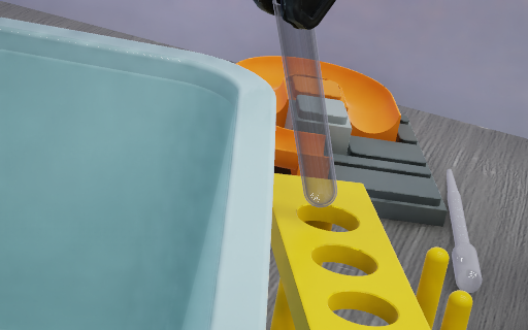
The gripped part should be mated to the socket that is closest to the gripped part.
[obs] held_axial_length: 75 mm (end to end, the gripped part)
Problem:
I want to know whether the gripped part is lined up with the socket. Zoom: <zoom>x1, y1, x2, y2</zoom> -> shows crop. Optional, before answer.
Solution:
<zoom>210, 80, 410, 280</zoom>
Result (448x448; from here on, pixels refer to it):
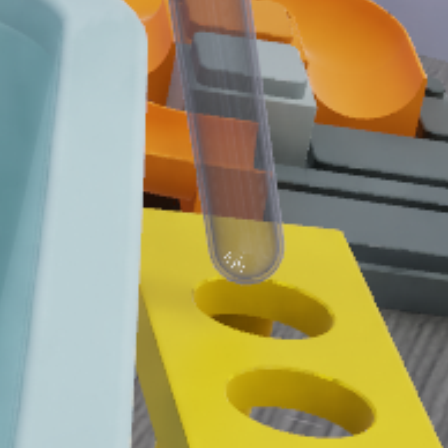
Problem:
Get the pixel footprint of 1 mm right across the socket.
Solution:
6.6
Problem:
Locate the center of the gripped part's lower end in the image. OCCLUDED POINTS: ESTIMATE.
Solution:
(251, 279)
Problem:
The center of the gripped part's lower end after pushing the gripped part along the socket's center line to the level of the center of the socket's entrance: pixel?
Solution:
(244, 311)
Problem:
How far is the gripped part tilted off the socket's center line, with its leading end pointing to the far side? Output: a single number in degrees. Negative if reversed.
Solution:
7.6
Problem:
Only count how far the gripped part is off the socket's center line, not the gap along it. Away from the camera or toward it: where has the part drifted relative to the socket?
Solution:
Toward it
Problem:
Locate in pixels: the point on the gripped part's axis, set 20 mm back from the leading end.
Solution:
(234, 162)
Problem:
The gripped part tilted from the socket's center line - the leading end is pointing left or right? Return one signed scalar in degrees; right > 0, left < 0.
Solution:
17.7
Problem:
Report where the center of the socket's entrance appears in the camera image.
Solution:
(263, 306)
